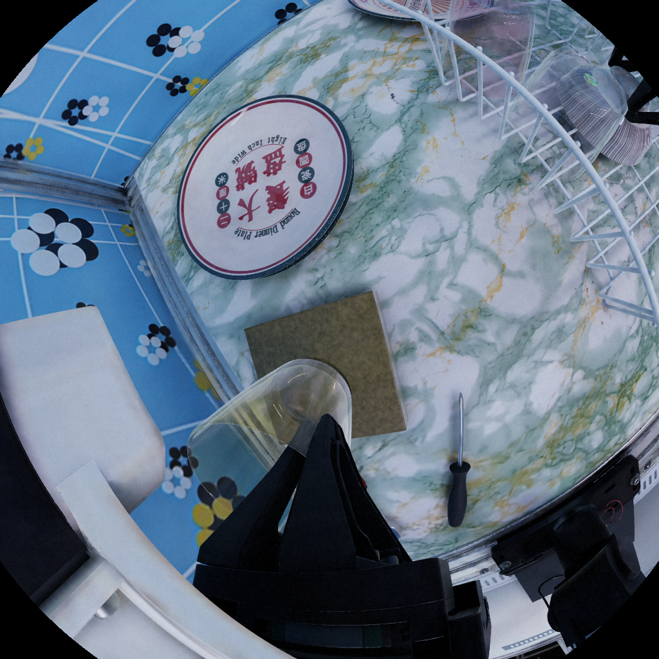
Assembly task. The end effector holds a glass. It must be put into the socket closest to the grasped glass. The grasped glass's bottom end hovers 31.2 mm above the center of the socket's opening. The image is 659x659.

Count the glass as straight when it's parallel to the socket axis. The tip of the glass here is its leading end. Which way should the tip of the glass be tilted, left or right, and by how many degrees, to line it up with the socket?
Right, 4.4 degrees
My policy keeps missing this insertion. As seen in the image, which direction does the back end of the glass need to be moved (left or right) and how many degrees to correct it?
Left, 4.4 degrees
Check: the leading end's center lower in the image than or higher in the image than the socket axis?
Higher
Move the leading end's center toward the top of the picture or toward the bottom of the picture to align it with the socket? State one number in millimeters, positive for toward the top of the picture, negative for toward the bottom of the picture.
-11.6
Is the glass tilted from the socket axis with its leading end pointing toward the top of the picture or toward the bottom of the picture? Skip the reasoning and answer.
Up
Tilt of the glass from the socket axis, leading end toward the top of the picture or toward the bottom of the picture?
Up
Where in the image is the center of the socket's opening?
x=314, y=395
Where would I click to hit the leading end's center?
x=310, y=395
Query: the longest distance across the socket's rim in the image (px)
77
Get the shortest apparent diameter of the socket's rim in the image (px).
67
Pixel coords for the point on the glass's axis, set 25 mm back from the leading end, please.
x=300, y=414
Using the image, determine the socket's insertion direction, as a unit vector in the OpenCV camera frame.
[0.30, -0.11, 0.95]
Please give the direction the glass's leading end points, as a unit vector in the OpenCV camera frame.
[0.22, -0.30, 0.93]
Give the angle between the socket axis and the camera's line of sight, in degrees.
28.7
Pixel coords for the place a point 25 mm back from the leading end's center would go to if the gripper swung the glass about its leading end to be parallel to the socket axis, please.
x=296, y=407
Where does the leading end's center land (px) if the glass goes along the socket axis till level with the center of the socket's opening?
x=324, y=383
